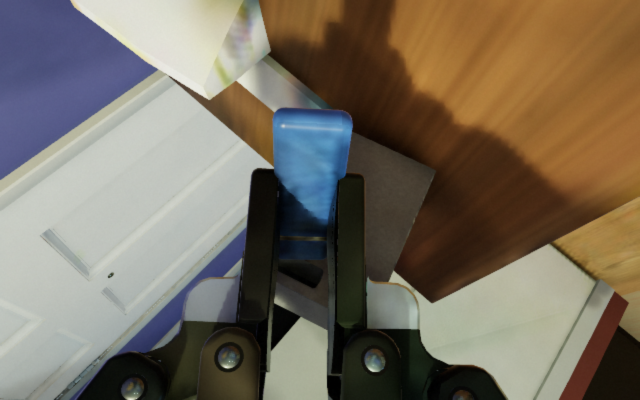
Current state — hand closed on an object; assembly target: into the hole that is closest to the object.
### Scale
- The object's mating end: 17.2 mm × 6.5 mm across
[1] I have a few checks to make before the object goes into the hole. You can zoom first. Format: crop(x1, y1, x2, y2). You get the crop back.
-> crop(170, 80, 440, 350)
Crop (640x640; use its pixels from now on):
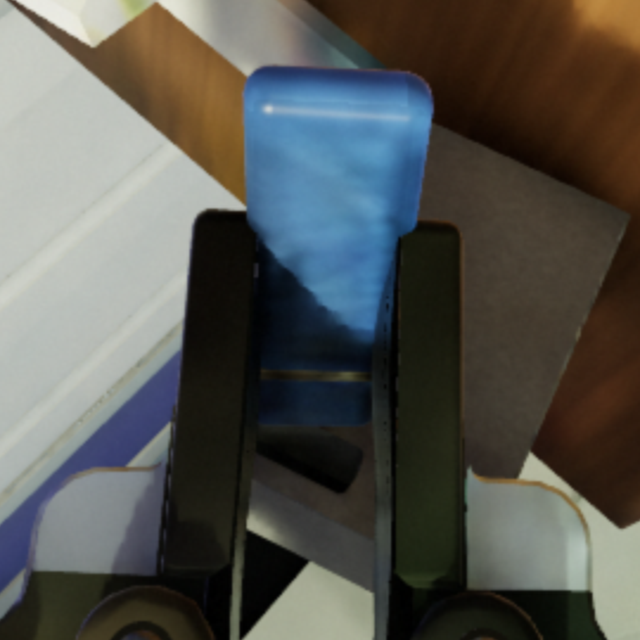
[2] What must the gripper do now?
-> Tilt the object's rear end 2° right and 10° closer to the camera, pivoting on its leading end. Roll it 27° clockwise, as seen from its rear end. Then slide it straight in.
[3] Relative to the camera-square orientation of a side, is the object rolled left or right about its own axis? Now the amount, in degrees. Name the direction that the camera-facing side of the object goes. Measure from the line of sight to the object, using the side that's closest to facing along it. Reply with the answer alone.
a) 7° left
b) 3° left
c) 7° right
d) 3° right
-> c
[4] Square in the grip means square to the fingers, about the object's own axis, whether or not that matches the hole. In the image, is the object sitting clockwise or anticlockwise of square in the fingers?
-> anticlockwise
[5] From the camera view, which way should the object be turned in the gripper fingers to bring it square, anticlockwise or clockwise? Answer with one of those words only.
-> clockwise
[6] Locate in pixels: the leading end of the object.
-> [309, 413]
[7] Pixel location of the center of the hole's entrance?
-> [299, 445]
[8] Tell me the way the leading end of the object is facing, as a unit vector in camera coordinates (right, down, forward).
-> [-0.10, 0.61, 0.79]
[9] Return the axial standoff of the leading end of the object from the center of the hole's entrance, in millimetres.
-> 14 mm
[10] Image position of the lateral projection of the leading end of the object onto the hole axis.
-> [306, 411]
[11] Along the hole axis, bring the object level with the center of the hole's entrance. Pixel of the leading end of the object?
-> [302, 447]
